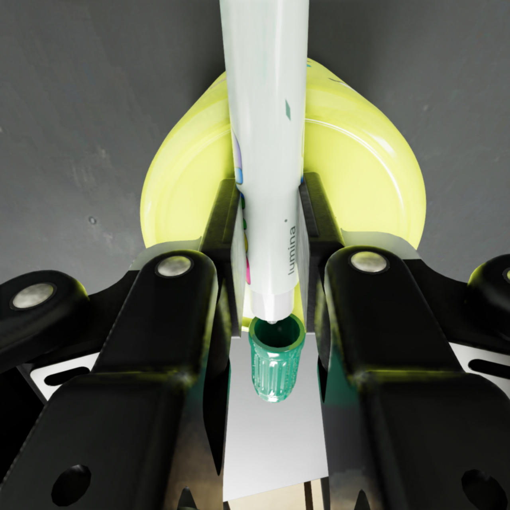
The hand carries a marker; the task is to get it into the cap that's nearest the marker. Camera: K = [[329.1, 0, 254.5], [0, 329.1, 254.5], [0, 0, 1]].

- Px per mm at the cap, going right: 3.1
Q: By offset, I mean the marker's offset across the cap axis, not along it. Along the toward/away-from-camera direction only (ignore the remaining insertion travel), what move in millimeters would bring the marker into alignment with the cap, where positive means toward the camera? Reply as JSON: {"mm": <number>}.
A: {"mm": 1.5}
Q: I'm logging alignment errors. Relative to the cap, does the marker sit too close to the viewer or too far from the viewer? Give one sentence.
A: It sits too far from the viewer.
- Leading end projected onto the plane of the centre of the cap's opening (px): (272, 325)
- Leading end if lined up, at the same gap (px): (277, 326)
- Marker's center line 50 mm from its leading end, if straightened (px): (280, 175)
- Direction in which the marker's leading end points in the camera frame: [0.05, 0.82, 0.57]
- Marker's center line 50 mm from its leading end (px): (268, 175)
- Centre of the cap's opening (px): (277, 329)
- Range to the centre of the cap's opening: 11.0 cm
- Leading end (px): (272, 322)
